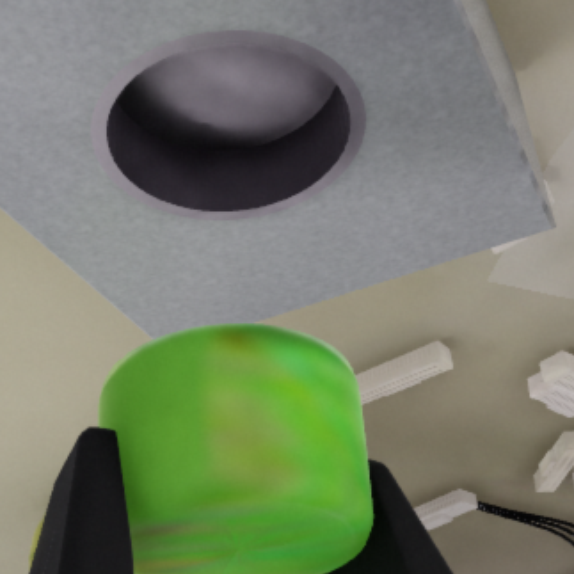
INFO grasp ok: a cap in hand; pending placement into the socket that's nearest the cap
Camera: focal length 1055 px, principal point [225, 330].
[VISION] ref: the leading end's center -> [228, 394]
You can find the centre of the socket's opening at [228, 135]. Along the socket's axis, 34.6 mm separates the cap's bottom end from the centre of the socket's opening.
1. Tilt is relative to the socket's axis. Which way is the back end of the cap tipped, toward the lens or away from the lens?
Toward the lens

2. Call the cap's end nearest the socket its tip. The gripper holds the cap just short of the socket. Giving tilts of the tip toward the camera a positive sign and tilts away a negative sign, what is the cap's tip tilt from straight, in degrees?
-1.9°

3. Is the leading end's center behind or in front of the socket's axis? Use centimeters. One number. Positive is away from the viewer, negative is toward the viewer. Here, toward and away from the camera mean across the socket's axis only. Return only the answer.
+0.58

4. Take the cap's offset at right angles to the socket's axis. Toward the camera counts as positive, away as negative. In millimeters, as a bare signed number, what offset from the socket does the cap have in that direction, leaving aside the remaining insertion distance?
-5.8
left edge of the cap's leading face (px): [100, 402]
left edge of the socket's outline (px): [106, 143]
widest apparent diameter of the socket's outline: 244 px
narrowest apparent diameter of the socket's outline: 167 px
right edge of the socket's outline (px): [350, 127]
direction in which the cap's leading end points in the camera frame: [-0.05, -0.83, 0.55]
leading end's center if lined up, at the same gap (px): [244, 368]
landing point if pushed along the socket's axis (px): [215, 166]
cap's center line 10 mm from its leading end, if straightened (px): [233, 473]
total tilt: 1.9°
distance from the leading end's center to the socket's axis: 0.62 cm
